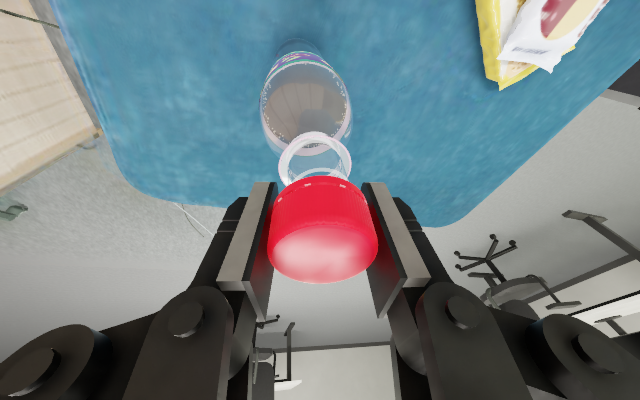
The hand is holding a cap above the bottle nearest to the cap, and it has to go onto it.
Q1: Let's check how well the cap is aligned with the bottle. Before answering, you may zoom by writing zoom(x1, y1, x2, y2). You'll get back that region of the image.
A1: zoom(230, 130, 430, 330)
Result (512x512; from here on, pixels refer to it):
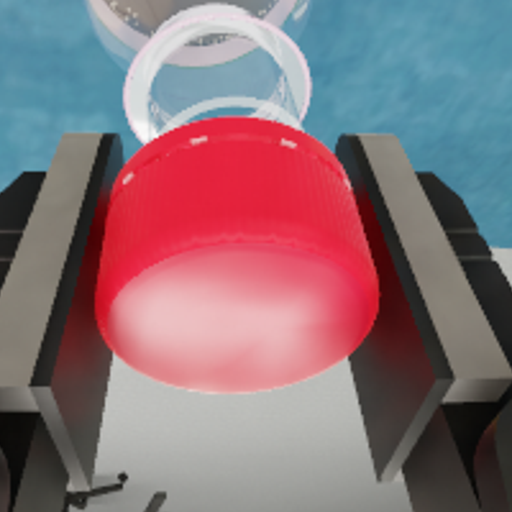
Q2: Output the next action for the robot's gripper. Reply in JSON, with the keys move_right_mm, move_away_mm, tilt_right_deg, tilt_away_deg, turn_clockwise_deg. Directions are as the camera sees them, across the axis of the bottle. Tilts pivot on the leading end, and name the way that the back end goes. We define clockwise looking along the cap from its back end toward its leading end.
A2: {"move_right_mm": 0.9, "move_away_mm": 4.2, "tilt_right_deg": 3, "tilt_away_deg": 3, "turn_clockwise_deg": 0}
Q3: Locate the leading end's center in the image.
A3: (231, 215)
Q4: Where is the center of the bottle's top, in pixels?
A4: (229, 163)
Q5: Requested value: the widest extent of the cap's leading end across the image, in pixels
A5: 241 px
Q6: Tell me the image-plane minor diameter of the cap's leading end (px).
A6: 173 px
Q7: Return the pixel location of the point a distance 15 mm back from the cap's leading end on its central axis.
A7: (238, 315)
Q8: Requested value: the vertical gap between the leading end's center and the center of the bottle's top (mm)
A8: 14 mm
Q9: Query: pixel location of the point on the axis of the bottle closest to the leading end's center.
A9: (241, 235)
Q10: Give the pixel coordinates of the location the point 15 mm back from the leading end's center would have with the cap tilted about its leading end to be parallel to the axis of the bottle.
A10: (247, 318)
